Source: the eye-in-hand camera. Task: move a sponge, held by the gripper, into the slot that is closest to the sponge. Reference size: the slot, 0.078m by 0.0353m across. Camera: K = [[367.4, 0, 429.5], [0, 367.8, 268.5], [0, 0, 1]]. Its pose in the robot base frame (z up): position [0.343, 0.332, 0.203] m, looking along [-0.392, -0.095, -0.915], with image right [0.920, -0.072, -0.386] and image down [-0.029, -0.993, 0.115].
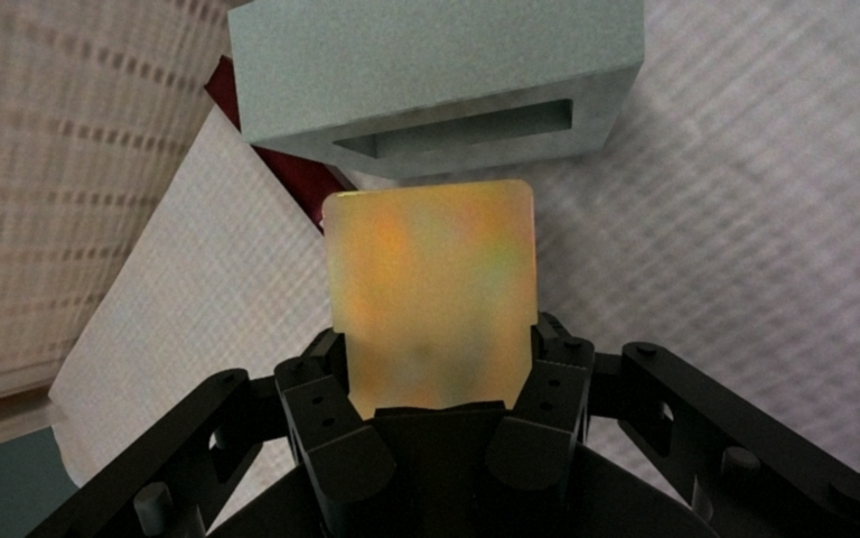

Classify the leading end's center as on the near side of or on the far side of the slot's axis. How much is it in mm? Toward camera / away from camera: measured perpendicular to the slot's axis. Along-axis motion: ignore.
Far side, 9.1 mm
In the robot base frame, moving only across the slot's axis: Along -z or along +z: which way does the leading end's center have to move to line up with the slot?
+z
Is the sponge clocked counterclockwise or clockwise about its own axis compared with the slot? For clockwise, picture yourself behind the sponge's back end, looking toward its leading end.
Clockwise
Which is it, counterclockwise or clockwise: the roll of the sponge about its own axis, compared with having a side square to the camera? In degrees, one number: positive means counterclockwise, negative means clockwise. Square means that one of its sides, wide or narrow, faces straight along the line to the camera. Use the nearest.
4
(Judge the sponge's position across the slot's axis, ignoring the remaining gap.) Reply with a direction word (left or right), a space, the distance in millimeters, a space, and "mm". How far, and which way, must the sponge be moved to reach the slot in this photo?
right 10.5 mm
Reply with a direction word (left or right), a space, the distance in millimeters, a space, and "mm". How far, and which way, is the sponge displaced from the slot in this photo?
left 10.5 mm
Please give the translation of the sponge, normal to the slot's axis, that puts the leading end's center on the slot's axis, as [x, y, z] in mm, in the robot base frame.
[13.0, 0.0, 4.9]
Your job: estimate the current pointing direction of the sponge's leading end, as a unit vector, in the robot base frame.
[0.01, 1.00, 0.01]
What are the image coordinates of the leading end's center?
(427, 189)
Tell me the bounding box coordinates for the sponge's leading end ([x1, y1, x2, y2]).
[326, 177, 525, 199]
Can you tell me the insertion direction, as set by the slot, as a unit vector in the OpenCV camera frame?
[-0.07, -0.99, -0.10]
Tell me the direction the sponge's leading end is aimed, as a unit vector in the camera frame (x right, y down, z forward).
[-0.07, -0.99, -0.11]
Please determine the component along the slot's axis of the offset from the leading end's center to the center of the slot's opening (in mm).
16.7 mm
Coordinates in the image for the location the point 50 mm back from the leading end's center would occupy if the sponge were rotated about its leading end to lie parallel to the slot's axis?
(436, 319)
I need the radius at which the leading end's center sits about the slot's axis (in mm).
13.9 mm
